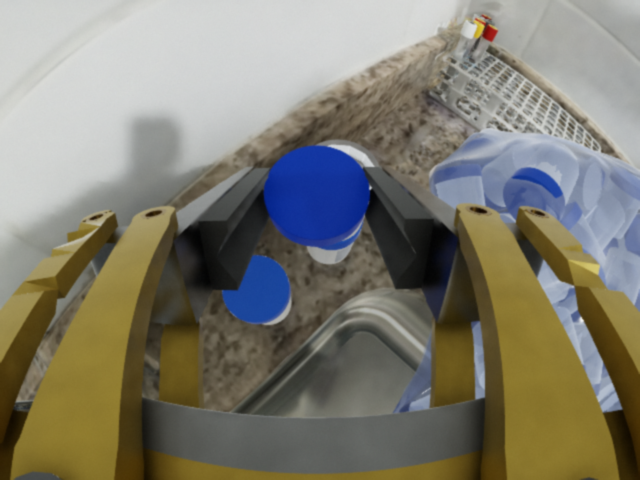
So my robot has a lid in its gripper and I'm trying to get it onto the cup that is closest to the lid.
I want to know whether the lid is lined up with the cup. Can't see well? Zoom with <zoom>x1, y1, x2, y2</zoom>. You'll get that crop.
<zoom>210, 60, 460, 310</zoom>
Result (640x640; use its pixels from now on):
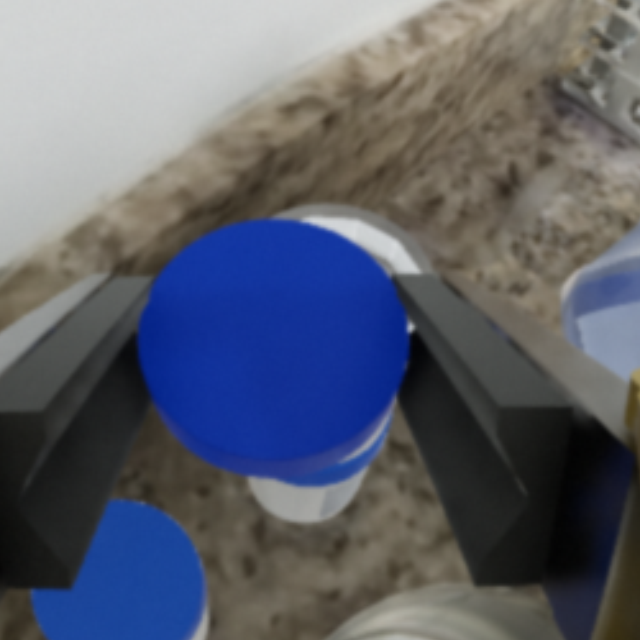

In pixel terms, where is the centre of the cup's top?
[333, 286]

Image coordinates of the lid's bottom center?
[273, 354]

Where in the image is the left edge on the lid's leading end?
[147, 345]

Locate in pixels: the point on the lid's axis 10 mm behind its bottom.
[273, 328]

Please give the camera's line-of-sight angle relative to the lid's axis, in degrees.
25.5

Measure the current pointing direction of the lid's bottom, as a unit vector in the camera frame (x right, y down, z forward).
[-0.01, 0.29, 0.96]

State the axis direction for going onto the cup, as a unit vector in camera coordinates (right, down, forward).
[-0.01, 0.37, 0.93]

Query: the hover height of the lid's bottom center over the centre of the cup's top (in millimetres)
12.8

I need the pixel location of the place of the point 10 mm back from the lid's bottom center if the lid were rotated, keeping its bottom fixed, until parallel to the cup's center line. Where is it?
[273, 324]

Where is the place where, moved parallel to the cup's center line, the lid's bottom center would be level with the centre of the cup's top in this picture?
[273, 387]

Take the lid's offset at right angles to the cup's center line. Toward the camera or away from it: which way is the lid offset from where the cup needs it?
Toward

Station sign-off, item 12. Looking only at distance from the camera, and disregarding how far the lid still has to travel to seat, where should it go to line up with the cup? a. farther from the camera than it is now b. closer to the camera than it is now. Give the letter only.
a

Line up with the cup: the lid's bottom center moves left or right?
Right

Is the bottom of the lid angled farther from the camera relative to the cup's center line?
Yes

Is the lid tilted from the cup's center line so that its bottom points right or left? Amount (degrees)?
0.4° left
